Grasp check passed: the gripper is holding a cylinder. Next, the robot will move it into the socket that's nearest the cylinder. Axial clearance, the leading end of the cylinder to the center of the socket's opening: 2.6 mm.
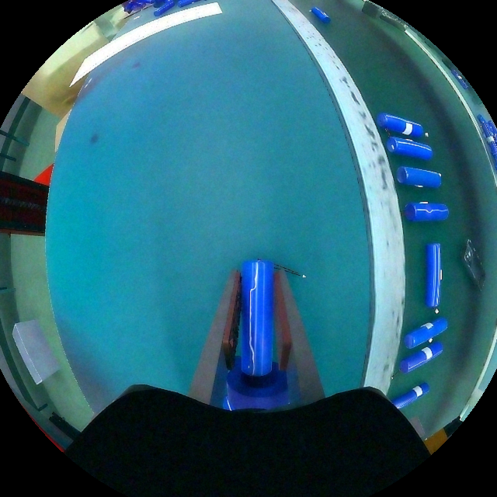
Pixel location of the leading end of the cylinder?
(256, 370)
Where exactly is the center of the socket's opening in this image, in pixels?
(259, 376)
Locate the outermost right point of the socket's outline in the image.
(279, 375)
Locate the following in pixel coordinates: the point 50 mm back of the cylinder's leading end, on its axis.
(257, 291)
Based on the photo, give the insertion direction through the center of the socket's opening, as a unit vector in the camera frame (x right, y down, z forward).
[0.02, 1.00, -0.02]
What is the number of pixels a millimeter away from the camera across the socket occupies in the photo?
1.0
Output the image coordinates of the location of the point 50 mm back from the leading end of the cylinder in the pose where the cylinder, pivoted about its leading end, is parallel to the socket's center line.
(256, 292)
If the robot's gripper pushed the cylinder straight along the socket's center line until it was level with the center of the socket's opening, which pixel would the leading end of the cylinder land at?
(256, 373)
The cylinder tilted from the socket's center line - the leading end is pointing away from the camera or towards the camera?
Towards
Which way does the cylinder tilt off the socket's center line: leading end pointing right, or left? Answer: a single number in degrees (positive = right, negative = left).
-1.1
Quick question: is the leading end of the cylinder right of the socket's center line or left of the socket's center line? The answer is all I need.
Left
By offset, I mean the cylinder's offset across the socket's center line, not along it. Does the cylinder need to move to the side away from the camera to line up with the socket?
No
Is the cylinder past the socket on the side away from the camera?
Yes
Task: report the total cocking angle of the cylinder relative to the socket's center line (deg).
8.4 degrees
